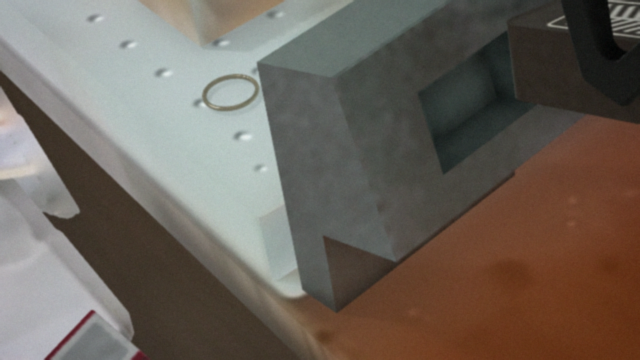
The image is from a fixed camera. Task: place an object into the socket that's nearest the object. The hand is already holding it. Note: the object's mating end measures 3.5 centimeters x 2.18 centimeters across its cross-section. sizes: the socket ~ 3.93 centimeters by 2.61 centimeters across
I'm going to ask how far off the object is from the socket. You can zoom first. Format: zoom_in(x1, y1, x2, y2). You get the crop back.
zoom_in(300, 20, 640, 360)
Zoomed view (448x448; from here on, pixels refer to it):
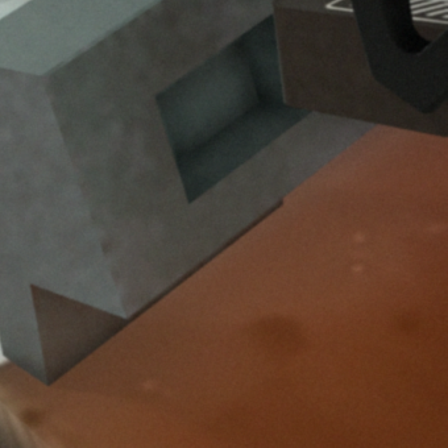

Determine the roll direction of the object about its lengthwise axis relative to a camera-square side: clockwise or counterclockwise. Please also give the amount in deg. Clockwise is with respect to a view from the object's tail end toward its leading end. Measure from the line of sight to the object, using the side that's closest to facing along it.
Counterclockwise, 22 deg

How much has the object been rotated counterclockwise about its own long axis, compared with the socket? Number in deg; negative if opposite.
-11

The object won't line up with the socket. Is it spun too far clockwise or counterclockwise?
It's spun 11° too far clockwise.

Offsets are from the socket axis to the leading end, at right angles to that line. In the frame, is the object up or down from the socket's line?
It's up from the line in the frame.

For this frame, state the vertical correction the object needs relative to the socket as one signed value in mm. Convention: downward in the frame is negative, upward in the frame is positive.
-18.4 mm

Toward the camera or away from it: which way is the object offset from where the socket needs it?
Away

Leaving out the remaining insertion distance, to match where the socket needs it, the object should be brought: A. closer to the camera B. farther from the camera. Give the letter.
A

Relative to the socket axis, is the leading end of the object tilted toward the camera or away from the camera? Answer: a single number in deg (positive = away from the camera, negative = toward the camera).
-1

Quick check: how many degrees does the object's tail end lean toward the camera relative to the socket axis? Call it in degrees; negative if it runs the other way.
-1
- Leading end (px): [321, 30]
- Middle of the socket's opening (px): [236, 104]
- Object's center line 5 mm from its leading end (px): [339, 32]
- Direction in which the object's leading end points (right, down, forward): [-0.62, -0.18, 0.76]
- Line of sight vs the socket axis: 46 deg
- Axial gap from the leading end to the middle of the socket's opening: 1.8 mm
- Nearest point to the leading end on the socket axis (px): [242, 105]
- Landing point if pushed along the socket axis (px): [315, 29]
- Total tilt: 1 deg
